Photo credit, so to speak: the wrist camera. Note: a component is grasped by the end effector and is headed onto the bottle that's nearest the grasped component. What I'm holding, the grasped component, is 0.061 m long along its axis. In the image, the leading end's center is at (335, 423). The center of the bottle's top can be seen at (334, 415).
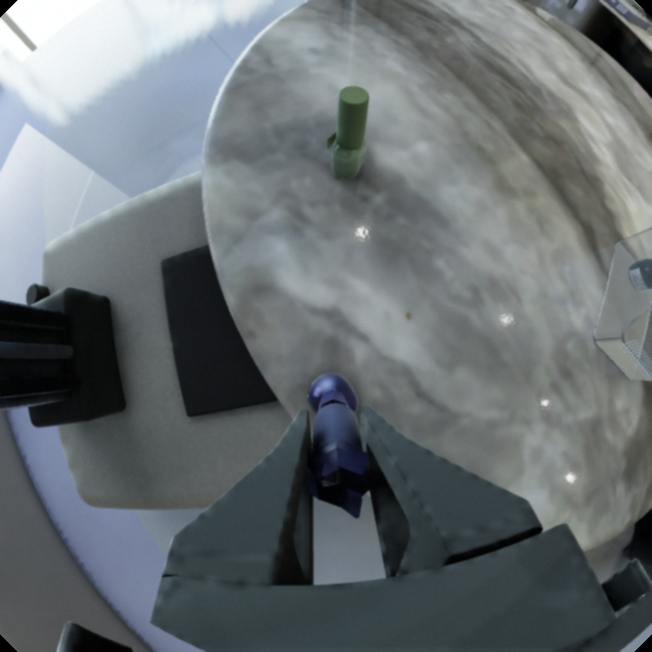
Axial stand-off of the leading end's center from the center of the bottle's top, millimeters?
Unclear from nearly end-on: roughly 0 to 6 mm. A side view would help.
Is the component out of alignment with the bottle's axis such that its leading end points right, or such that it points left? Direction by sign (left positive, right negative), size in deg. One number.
1
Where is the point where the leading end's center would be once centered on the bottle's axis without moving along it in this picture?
(334, 416)
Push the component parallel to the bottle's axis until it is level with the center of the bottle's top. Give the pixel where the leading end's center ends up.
(335, 422)
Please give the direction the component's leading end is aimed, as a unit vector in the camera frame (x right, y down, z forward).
[0.01, -0.06, 1.00]
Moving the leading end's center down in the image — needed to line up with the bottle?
No
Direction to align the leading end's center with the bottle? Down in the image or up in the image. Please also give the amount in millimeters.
3.3 mm up
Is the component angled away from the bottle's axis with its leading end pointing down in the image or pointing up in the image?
Up
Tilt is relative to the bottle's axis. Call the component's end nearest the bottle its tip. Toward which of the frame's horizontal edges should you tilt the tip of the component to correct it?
Toward the bottom edge
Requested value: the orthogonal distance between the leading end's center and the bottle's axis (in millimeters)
3.3
